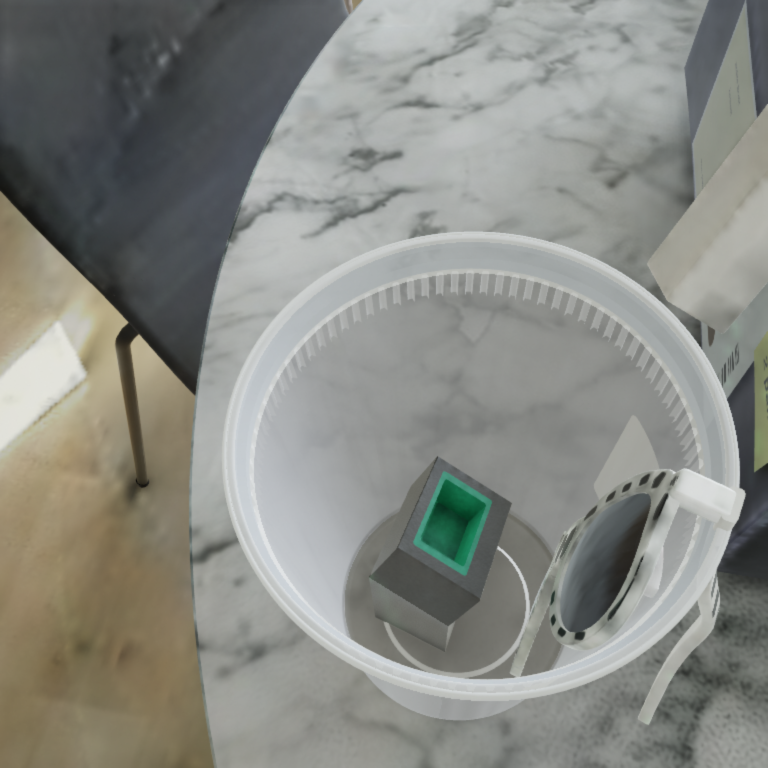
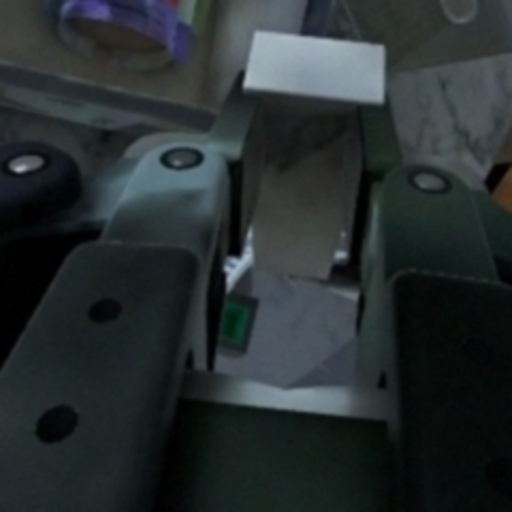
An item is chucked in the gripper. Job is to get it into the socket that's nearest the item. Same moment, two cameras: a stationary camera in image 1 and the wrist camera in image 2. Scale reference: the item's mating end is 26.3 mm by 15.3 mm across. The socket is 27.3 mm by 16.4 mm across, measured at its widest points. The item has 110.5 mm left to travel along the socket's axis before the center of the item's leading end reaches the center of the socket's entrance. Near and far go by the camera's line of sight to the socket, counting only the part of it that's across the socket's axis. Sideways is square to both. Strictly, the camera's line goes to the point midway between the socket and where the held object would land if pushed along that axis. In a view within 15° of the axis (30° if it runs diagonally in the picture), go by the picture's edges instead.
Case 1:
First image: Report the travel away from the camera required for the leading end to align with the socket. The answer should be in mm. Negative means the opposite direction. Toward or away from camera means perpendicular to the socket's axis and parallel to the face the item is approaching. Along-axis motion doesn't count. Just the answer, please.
0
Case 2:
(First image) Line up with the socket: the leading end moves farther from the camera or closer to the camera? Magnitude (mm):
0 mm
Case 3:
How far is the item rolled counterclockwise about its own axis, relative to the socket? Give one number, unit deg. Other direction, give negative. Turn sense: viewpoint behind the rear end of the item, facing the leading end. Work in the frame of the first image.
5
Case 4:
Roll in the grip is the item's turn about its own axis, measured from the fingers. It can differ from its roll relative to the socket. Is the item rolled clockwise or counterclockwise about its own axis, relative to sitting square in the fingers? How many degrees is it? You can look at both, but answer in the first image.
1° clockwise
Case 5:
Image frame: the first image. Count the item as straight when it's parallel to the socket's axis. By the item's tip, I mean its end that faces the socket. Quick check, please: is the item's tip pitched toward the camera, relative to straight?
Yes
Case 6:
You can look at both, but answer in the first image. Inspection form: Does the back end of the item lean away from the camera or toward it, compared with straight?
The back end leans 18° away from the camera.
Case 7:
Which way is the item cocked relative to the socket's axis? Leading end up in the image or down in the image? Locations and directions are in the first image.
down
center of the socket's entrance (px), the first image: [454, 521]
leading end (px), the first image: [682, 297]
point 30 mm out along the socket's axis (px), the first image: [501, 474]
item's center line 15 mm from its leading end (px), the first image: [725, 243]
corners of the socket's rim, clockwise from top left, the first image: [445, 478], [486, 504], [463, 567], [419, 539]
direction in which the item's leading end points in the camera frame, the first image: [-0.49, 0.76, 0.43]
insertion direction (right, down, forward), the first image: [-0.41, 0.58, 0.70]
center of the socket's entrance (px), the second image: [217, 317]
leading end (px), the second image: [292, 255]
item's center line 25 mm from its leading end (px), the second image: [296, 224]
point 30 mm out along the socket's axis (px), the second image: [232, 305]
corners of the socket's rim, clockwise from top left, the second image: [197, 295], [244, 310], [236, 339], [188, 324]
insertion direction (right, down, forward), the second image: [-0.37, 0.44, 0.82]
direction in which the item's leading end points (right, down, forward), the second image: [-0.04, 0.53, 0.85]
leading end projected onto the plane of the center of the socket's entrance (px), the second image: [216, 316]
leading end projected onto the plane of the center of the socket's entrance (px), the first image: [455, 520]
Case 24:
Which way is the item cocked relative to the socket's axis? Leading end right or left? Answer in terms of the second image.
right
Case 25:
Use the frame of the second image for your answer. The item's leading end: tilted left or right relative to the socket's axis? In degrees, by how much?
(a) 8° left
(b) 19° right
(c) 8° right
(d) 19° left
b
